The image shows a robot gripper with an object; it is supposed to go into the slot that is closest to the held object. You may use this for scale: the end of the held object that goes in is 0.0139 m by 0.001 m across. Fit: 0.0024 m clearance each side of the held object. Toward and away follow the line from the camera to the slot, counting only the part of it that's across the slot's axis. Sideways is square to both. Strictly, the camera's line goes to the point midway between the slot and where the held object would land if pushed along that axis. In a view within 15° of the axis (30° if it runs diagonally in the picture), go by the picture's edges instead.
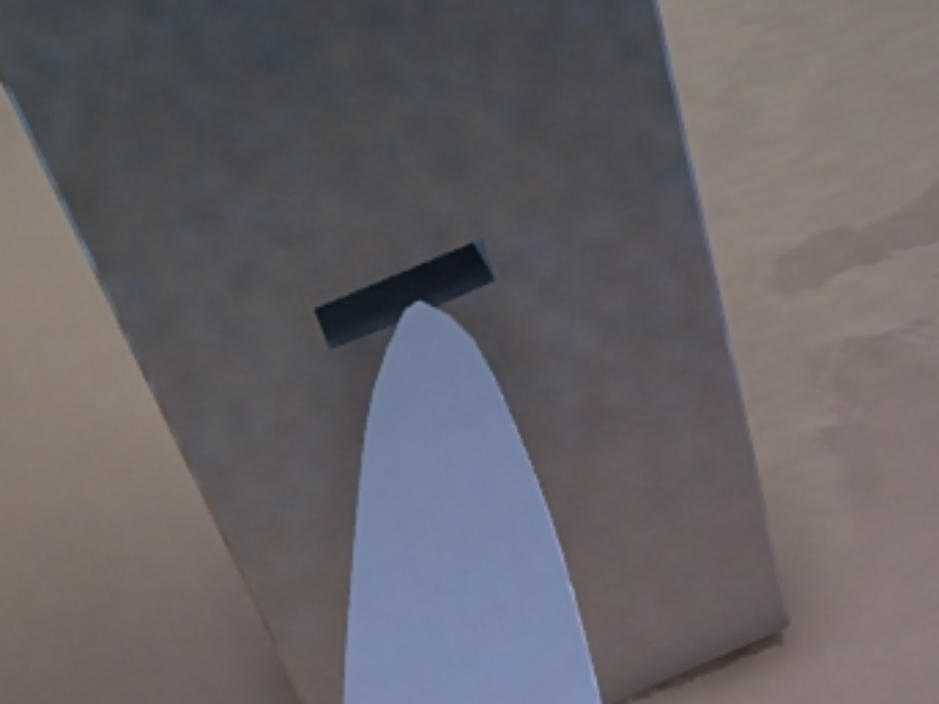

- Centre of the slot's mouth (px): x=406, y=295
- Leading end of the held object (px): x=416, y=306
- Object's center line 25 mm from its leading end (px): x=439, y=473
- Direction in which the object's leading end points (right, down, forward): [-0.10, -0.68, 0.72]
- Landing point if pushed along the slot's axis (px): x=370, y=221
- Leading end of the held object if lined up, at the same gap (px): x=451, y=381
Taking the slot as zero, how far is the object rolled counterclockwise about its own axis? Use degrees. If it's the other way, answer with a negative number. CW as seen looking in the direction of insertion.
9
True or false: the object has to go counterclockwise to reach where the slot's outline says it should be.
False.
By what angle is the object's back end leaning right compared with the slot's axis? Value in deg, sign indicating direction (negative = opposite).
-12
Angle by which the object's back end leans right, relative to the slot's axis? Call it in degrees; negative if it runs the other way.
-12
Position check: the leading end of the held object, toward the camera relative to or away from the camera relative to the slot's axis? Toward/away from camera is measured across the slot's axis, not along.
Toward
